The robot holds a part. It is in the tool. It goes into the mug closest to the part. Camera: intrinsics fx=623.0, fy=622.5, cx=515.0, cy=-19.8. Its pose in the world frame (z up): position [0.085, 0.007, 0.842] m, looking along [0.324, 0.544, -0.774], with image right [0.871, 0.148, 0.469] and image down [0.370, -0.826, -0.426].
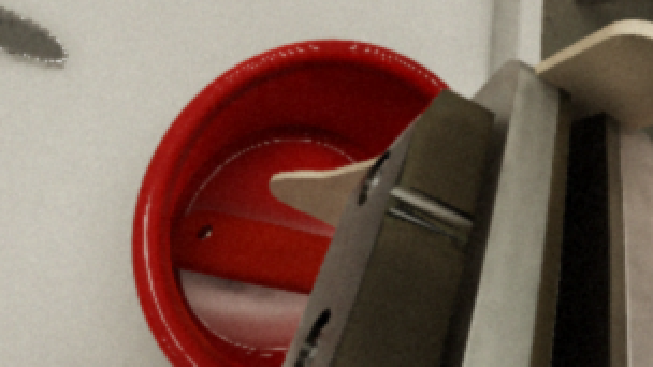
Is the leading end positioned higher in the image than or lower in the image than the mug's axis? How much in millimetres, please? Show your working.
Leading end at (318, 216), mug at (340, 208)
Gap along the axis ≈ 3.4 mm
Pushed straight in, it lands at (315, 218)
Its miss has a component of 11.5 px down in the image
Scale that way ≈ 4.21 px/mm
Offset = 11.5 / 4.21 = 2.7 mm
Answer: lower, 2.7 mm

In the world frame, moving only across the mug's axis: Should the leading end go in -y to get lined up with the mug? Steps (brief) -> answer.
Move right ≈ 5.7 mm, along [0.99, 0.17, 0.00]
Move down in the image ≈ -2.7 mm, along [0.17, -0.99, 0.00]
y: 5.7 × 0.17 + -2.7 × -0.99 = 3.6 mm
Answer: no

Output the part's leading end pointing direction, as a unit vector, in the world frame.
[-0.01, 0.03, -1.00]

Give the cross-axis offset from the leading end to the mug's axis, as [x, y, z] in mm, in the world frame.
[5.2, 3.7, 0.0]

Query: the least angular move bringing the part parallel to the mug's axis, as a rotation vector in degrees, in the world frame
[-1, -1, 0]

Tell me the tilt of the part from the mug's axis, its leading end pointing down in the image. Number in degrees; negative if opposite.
-2

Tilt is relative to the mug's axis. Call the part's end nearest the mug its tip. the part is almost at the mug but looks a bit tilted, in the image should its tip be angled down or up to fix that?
its tip should be angled down.

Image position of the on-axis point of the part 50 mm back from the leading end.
(381, 188)

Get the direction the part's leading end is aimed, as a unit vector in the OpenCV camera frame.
[-0.48, 0.40, 0.78]

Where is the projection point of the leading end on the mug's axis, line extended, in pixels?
(343, 206)

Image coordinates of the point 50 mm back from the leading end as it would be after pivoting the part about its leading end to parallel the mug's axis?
(379, 180)
